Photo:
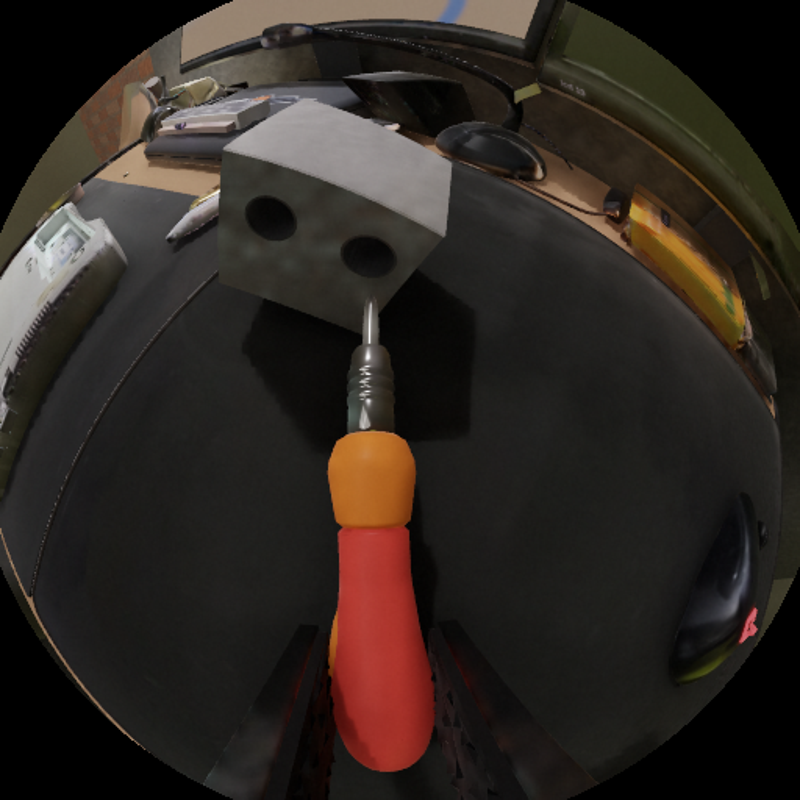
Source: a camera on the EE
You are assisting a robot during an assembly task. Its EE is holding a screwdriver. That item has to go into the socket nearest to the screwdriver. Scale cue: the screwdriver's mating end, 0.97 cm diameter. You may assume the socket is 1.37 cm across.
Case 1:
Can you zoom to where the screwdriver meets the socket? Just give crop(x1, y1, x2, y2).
crop(260, 180, 550, 470)
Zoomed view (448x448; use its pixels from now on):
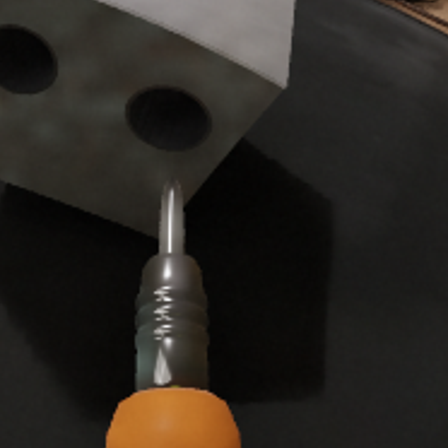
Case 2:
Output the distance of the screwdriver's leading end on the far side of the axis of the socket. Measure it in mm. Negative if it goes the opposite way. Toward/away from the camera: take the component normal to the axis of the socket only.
1.9
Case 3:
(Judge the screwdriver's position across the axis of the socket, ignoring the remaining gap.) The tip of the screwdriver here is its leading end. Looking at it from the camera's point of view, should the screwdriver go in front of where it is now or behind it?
front
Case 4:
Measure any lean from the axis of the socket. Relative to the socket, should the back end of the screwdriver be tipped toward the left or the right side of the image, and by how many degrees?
Toward the left side, 11.4 degrees
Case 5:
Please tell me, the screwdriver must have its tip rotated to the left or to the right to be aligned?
To the right.
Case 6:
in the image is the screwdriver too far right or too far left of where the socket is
too far right
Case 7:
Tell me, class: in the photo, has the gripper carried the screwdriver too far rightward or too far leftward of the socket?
It has carried it too far rightward.
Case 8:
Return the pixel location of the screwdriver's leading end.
(172,178)
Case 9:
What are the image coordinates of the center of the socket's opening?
(167,120)
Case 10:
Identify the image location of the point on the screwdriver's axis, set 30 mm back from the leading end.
(172,360)
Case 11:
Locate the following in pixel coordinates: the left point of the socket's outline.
(128,109)
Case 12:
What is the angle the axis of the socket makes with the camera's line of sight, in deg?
42.8°
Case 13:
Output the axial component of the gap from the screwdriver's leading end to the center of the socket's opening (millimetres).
10.7 mm
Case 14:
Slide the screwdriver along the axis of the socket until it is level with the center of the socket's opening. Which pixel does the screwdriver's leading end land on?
(185,133)
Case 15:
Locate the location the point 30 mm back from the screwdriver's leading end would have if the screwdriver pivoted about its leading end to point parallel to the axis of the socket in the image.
(126,354)
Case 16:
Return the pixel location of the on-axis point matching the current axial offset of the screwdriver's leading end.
(152,164)
